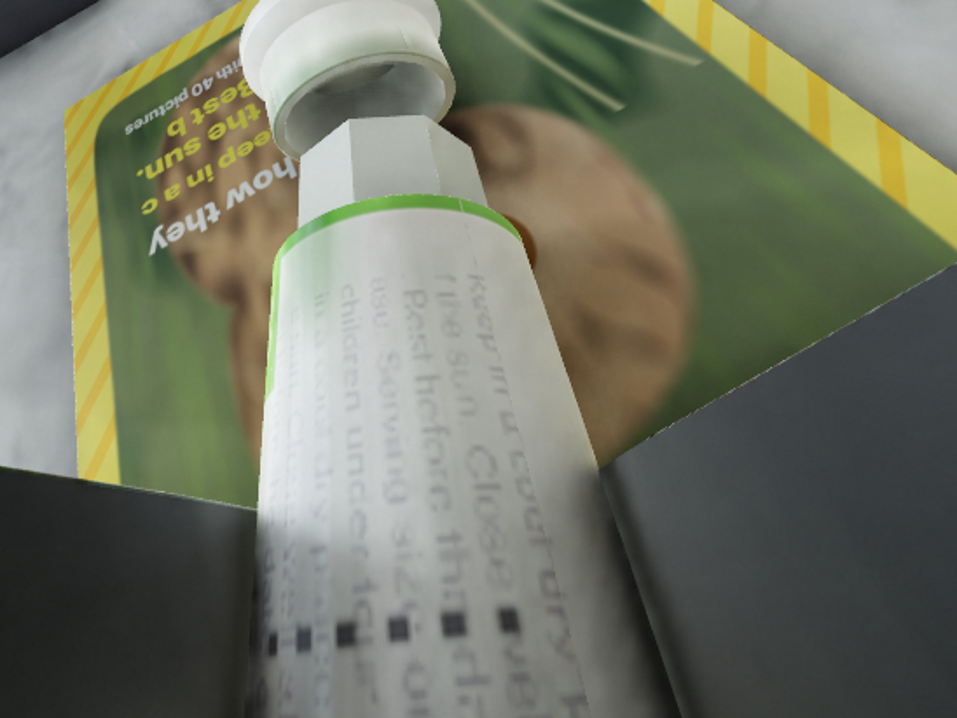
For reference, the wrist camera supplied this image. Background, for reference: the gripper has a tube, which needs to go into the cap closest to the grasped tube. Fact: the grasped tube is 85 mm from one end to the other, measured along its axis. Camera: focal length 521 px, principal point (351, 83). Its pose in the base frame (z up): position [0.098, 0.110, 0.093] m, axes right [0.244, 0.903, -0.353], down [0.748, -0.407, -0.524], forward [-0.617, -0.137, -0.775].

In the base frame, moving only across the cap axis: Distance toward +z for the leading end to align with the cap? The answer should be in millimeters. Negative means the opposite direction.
-2.5

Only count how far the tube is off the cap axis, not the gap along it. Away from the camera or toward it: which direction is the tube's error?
Toward the camera.

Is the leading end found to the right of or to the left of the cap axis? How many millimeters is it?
Left, 0.1 mm

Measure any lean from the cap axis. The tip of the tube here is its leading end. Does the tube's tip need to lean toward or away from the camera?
It needs to lean toward the camera.

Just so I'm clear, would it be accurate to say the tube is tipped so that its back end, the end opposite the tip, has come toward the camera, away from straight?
Yes

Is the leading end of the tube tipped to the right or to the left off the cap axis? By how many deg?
Right, 9 degrees

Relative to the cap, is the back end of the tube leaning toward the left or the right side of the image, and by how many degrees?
Toward the left side, 9 degrees

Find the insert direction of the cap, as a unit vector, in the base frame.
[-1.00, 0.00, 0.03]

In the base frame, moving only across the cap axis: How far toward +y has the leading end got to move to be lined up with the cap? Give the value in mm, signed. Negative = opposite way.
-0.3
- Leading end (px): (385, 174)
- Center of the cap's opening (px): (366, 116)
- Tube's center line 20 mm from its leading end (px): (404, 321)

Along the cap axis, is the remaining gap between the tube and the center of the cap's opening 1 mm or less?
No
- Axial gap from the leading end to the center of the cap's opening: 11.3 mm
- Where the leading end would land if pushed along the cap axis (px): (363, 108)
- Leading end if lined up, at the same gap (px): (388, 181)
